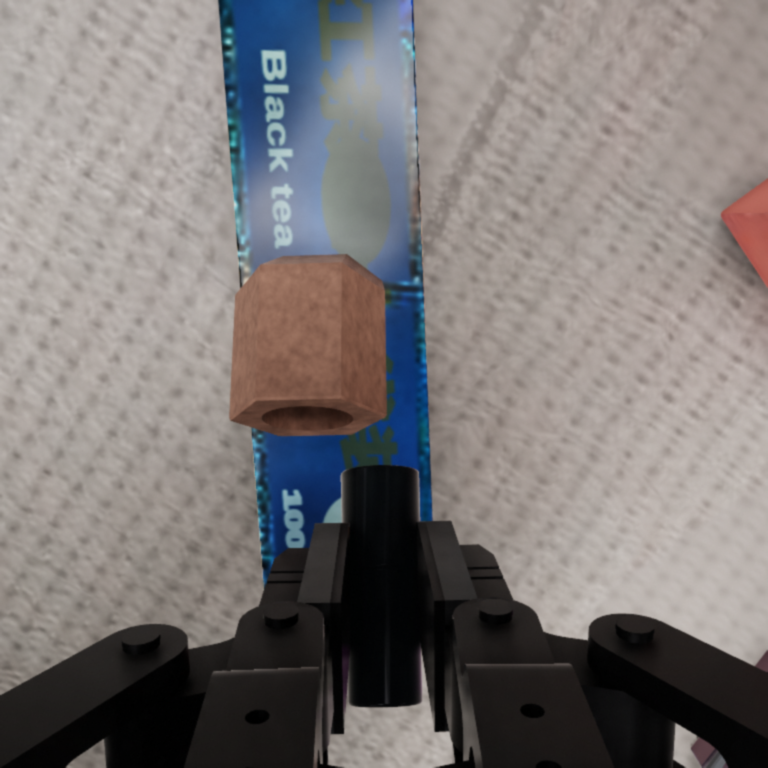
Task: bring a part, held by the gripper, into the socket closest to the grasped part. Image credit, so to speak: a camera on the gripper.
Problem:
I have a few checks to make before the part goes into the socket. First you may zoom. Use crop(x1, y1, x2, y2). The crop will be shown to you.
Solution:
crop(160, 300, 600, 740)
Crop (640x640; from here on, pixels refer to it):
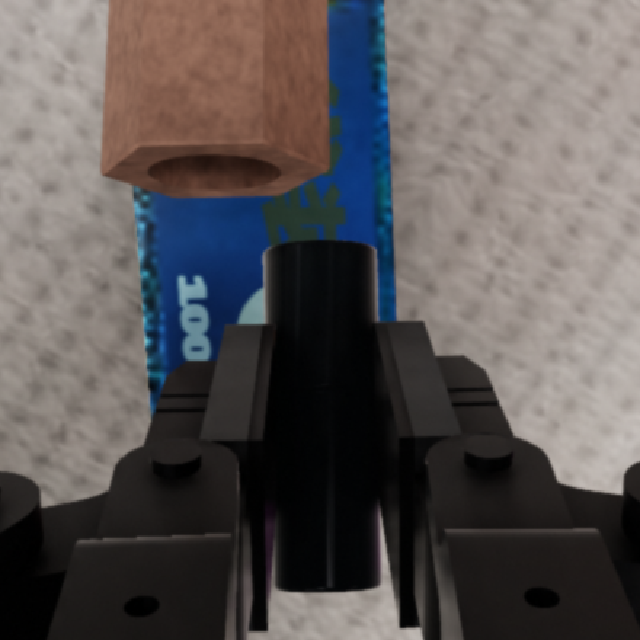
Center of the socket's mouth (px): (214, 173)
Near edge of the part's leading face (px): (322, 239)
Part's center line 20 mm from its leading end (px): (323, 396)
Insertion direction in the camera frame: [-0.01, -0.95, 0.31]
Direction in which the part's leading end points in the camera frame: [-0.02, -0.95, 0.30]
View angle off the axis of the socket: 74.6°
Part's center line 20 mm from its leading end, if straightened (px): (321, 396)
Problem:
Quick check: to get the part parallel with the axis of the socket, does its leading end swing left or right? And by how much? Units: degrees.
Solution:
0.6° right
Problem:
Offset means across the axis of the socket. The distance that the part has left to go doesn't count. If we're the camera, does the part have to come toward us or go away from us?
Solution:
away from us
